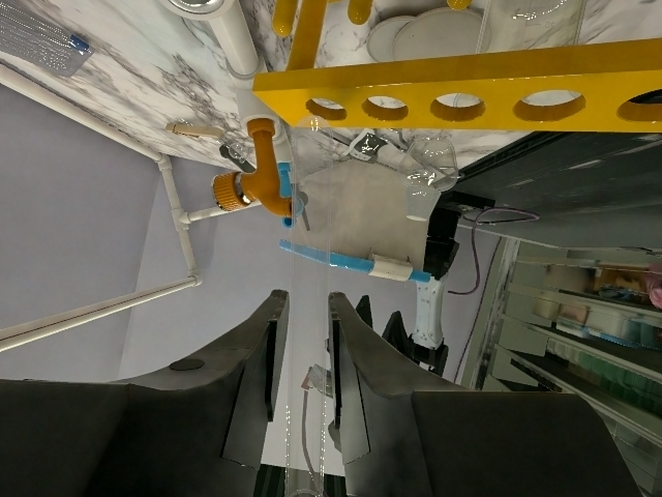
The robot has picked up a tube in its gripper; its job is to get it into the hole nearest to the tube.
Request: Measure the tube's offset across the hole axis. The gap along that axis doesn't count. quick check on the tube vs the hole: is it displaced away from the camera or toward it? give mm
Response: toward the camera, 6.3 mm
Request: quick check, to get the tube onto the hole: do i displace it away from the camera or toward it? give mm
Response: away from the camera, 6.3 mm
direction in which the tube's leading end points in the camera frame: [0.03, -1.00, -0.03]
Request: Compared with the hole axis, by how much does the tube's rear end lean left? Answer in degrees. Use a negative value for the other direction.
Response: -10.9
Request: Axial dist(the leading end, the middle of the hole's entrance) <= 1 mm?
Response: no
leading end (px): [314, 117]
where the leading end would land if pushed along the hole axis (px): [317, 102]
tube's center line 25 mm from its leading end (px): [312, 167]
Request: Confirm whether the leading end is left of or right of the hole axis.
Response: left
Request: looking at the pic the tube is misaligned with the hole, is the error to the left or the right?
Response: to the left
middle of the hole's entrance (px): [326, 110]
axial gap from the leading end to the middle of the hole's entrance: 7.7 mm
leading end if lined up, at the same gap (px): [323, 125]
